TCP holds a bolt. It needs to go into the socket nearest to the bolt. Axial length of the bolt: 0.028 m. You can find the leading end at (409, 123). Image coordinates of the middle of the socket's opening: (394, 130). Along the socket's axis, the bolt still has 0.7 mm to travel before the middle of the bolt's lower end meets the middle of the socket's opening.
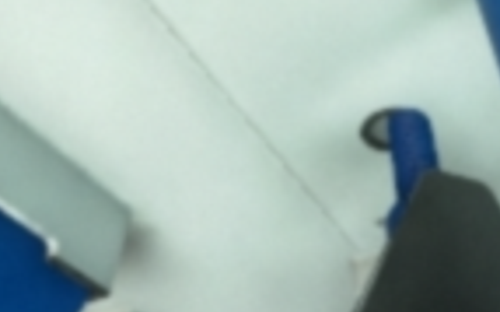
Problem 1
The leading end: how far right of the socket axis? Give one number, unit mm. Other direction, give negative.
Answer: 3.0
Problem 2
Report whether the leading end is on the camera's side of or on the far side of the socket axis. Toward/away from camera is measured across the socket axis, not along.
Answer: Camera's side
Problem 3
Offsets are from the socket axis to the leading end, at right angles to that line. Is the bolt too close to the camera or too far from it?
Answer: Too close
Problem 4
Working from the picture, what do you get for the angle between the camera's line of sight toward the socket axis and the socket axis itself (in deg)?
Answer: 51
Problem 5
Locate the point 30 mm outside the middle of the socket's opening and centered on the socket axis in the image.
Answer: (415, 285)
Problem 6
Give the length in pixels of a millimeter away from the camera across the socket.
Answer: 3.4
